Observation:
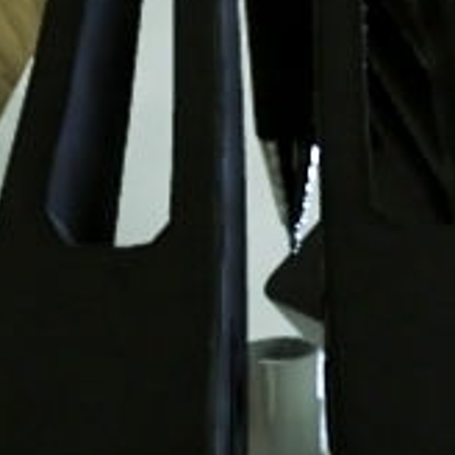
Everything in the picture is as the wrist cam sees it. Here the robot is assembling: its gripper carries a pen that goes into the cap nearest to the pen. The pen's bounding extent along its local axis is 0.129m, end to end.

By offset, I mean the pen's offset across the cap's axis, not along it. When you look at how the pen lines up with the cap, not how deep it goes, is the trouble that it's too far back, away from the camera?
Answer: No
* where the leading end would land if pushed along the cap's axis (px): (298, 374)
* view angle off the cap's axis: 72 degrees
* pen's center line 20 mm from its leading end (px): (285, 55)
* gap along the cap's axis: 12 mm
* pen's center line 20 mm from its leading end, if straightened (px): (284, 50)
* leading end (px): (293, 257)

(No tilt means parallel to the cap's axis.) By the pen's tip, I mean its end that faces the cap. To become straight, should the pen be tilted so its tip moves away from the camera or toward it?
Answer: It should be tilted so its tip moves toward the camera.
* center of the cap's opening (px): (280, 348)
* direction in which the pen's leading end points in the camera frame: [0.03, 0.91, 0.42]
